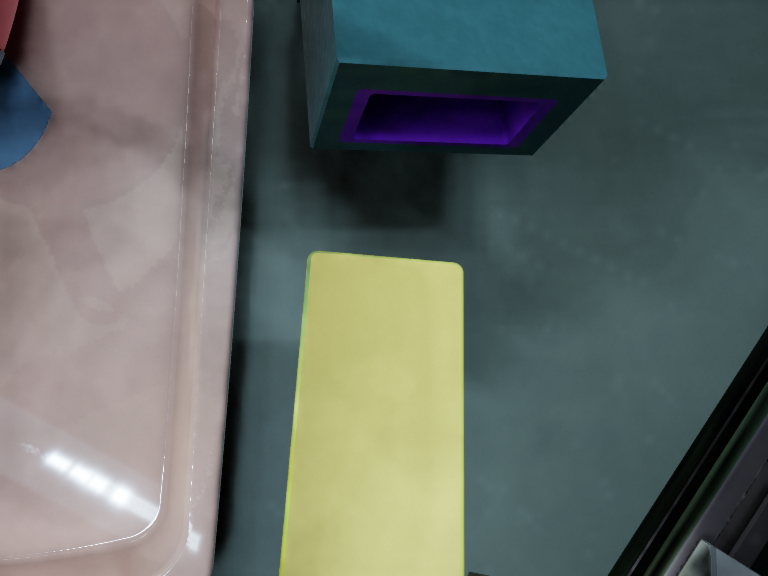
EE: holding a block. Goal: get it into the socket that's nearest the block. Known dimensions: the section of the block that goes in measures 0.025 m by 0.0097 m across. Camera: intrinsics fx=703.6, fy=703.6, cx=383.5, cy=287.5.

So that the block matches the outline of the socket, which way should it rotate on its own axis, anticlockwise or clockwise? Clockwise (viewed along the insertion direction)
Clockwise
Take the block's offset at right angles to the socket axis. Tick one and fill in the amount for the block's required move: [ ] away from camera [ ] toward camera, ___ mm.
Away from camera, 1.7 mm
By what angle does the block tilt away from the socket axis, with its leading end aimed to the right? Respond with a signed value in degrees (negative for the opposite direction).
+7
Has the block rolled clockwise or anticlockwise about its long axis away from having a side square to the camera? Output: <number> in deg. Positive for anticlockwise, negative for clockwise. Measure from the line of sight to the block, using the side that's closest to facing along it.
-6
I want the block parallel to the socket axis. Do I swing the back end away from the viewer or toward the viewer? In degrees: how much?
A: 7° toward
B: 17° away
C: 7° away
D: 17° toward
C
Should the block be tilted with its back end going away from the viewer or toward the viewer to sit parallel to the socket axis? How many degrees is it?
Away, 7°
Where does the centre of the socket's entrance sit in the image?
(445, 121)
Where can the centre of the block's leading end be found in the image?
(383, 267)
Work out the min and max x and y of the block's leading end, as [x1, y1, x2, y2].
[307, 248, 464, 285]
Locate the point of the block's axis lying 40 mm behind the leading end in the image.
(372, 522)
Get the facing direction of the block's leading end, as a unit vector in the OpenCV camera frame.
[0.04, -0.92, 0.38]
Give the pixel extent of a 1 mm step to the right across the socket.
5.7
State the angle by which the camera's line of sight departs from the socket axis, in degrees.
62°
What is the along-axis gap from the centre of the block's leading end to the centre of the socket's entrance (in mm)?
26.1 mm
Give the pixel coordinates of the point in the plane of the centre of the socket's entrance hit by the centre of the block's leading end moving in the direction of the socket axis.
(370, 125)
